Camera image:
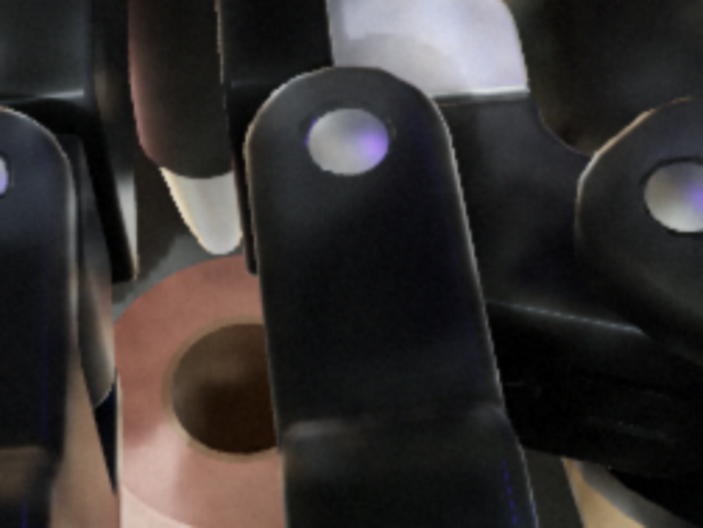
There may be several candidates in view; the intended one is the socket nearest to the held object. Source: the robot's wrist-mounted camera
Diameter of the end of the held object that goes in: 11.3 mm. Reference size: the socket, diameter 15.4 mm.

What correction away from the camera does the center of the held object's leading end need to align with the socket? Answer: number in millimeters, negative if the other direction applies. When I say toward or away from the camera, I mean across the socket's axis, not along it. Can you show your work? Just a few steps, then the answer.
Leading end at (220, 237), socket at (244, 387)
Gap along the axis ≈ 30.8 mm
Pushed straight in, it lands at (251, 399)
Its miss has a component of 13.3 px towards the camera
Scale that way ≈ 8.46 px/mm
Offset = 13.3 / 8.46 = 1.6 mm
Answer: 1.6
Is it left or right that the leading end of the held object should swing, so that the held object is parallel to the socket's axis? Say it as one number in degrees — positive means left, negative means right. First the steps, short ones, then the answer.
Leading end at (220, 237)
30 mm back along its center line: (190, 36)
If it were straight, that would be at (181, 38)
The difference has a component of 8.5 px right
At about 12.14 px/mm, that's 8.5 / 12.14 = 0.7 mm
Its tail end leans asin(0.7 / 30) = 1° that way, so its leading end points left
Answer: -1
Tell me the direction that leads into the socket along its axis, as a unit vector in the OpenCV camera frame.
[0.10, 0.63, 0.77]
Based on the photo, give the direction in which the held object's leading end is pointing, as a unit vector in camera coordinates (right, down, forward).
[0.08, 0.63, 0.77]
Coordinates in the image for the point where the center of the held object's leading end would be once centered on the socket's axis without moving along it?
(212, 225)
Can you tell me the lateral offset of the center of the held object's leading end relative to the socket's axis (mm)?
1.6 mm
